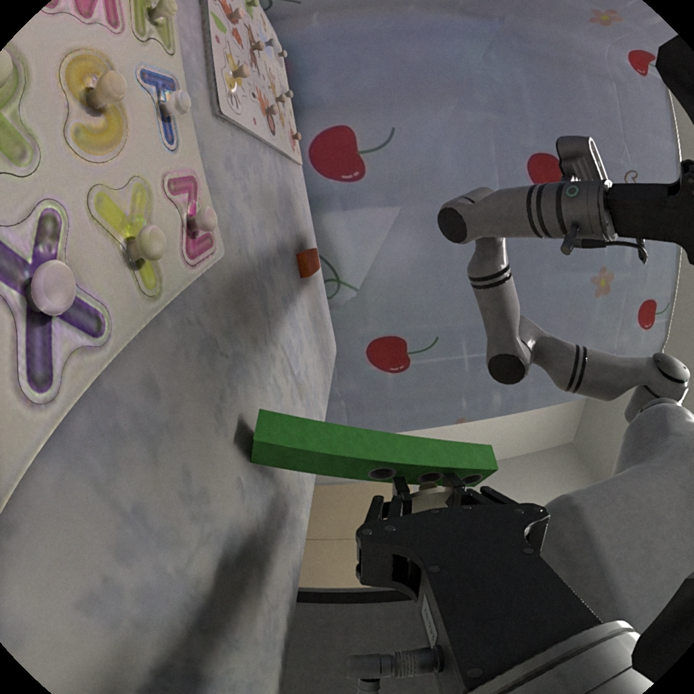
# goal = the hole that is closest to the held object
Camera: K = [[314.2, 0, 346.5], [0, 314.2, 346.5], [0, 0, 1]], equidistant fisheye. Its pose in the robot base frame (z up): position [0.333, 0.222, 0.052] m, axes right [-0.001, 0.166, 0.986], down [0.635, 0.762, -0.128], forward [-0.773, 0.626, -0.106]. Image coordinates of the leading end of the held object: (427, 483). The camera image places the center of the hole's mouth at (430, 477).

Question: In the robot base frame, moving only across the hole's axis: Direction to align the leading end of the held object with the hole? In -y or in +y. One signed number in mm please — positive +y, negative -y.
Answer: -2.2
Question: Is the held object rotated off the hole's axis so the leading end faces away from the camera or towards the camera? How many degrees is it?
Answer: 0 degrees
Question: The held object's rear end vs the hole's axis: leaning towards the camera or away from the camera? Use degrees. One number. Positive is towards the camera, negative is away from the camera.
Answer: 0
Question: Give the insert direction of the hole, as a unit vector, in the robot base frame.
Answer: [-1.00, -0.05, 0.00]
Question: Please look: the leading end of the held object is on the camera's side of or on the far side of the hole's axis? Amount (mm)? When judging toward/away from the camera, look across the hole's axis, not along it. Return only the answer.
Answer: far side, 1.9 mm
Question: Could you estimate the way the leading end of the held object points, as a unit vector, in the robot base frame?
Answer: [-1.00, -0.05, 0.00]
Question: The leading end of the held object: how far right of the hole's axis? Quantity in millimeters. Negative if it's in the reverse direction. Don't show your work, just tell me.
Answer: -2.2
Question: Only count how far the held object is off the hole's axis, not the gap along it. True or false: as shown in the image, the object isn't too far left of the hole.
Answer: False
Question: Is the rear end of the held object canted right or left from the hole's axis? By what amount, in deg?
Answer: 0 degrees
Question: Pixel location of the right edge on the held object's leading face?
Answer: (435, 481)
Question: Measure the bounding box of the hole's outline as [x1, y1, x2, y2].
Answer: [418, 472, 441, 482]
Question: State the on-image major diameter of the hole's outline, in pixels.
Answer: 23 px
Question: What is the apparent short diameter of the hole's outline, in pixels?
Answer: 9 px
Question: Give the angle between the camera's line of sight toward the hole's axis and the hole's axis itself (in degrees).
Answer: 67 degrees
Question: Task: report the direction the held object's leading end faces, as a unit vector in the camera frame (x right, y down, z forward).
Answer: [-0.01, -0.67, 0.74]
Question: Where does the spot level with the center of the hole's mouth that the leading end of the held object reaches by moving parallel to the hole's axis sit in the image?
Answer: (426, 479)
